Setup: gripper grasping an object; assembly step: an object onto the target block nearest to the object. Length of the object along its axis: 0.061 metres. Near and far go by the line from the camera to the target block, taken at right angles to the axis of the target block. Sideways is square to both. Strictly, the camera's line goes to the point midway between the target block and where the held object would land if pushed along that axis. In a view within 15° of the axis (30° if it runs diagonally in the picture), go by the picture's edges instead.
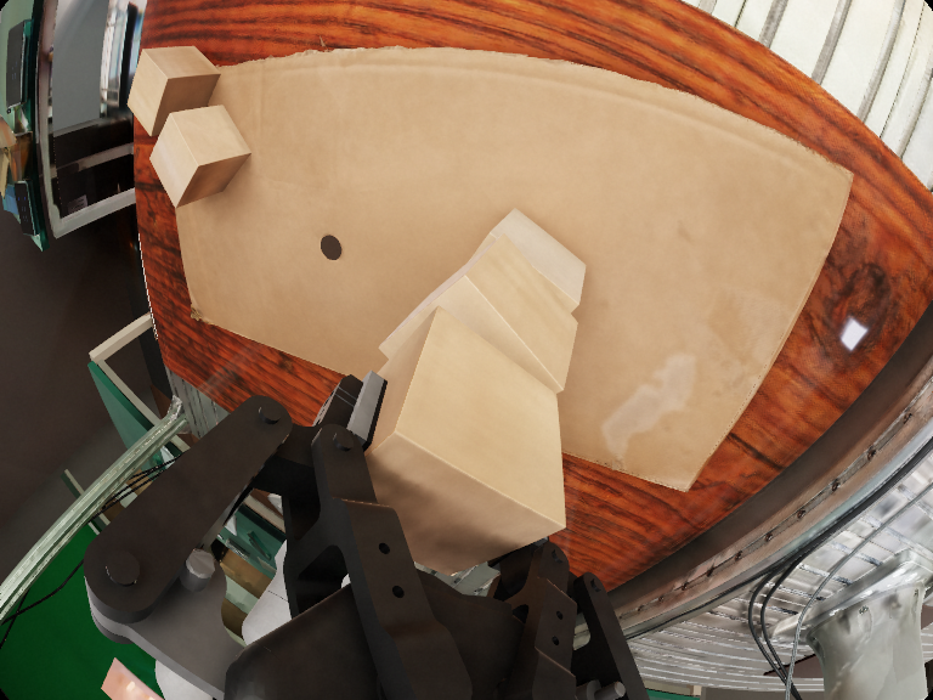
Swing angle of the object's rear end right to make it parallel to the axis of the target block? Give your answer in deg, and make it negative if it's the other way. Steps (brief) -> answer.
Leading end at [454, 394]
50 mm back along its center line: [433, 496]
If it were straight, that would be at [399, 486]
The difference has a component of 33.5 px right
At about 3.12 px/mm, that's 33.5 / 3.12 = 10.7 mm
Its rear end leans asin(10.7 / 50) = 12° that way, so its leading end points left
So: -12
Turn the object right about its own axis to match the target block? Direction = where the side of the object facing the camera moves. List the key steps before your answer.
Across its leading end, its midline runs from [394, 352] to [508, 430]
Matched to the target block, that would run from [399, 347] to [502, 433]
So it's rolled about 6° left
So: Yes
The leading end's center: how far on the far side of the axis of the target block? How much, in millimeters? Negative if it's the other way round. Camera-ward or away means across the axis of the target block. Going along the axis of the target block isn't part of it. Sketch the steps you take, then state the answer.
Leading end at [454, 394], target block at [464, 368]
Gap along the axis ≈ 10.7 mm
Pushed straight on, it lands at [463, 379]
Its miss has a component of 10.1 px away from the camera
Scale that way ≈ 1.79 px/mm
Offset = 10.1 / 1.79 = 5.6 mm
So: 5.6
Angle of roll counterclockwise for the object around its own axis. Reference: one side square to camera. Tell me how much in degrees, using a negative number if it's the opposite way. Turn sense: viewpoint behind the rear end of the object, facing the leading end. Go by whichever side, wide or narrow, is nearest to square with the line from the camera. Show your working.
Across its leading end, its midline runs from [394, 352] to [508, 430]
Square to the camera, that would run from [383, 379] to [525, 408]
So it's rolled about 29° clockwise
So: -29
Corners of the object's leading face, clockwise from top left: [438, 303], [557, 393], [466, 459], [359, 392]
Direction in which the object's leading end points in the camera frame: [0.11, -0.57, 0.81]
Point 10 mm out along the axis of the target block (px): [456, 382]
